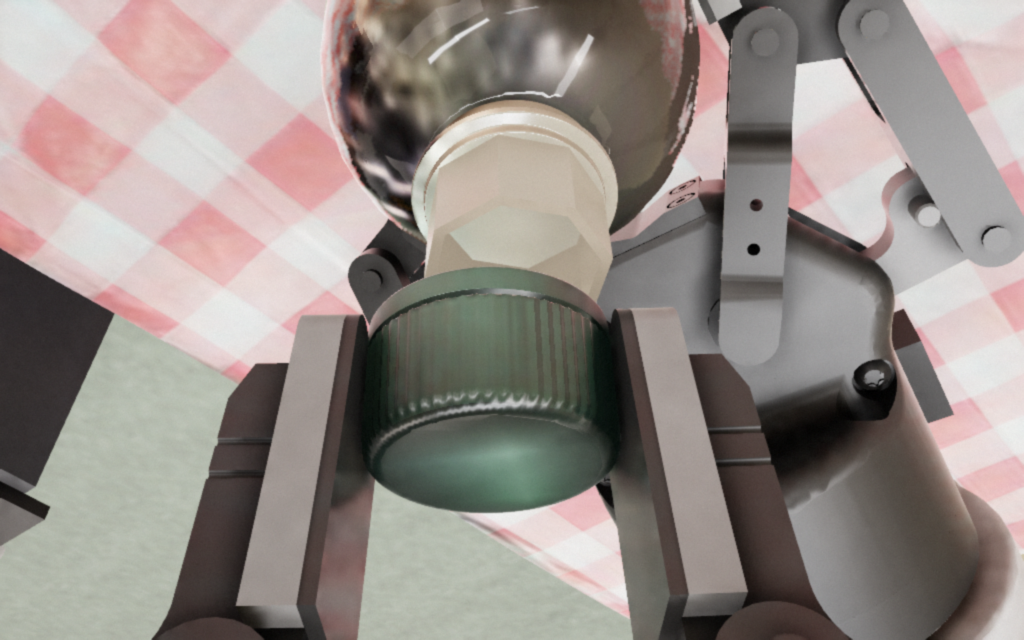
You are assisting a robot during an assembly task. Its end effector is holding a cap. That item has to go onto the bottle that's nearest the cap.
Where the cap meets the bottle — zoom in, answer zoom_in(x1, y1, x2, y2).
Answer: zoom_in(220, 70, 730, 580)
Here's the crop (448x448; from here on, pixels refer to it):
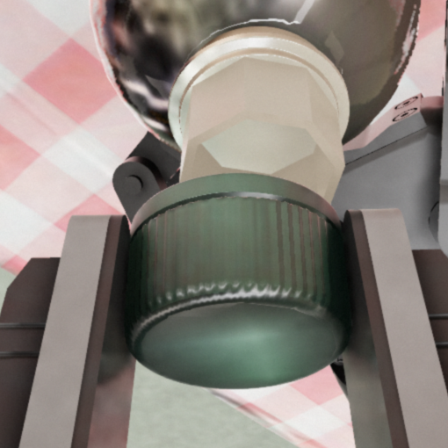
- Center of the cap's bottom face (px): (236, 236)
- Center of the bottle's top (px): (260, 177)
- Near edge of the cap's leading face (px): (234, 171)
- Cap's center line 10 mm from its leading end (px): (237, 298)
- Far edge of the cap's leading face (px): (237, 288)
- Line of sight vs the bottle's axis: 41 degrees
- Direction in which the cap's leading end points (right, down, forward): [-0.03, -0.82, 0.57]
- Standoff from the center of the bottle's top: 8.0 mm
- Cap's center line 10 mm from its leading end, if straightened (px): (235, 290)
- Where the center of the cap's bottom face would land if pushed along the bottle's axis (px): (236, 198)
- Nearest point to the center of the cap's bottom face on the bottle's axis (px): (261, 215)

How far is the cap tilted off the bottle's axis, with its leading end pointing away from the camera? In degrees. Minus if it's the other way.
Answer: -11

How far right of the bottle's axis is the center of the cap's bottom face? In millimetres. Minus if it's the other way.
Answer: -3.6

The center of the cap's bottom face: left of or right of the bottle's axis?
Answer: Left

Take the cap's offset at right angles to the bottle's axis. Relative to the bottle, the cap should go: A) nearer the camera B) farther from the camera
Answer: A

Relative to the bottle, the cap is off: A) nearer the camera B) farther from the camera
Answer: B
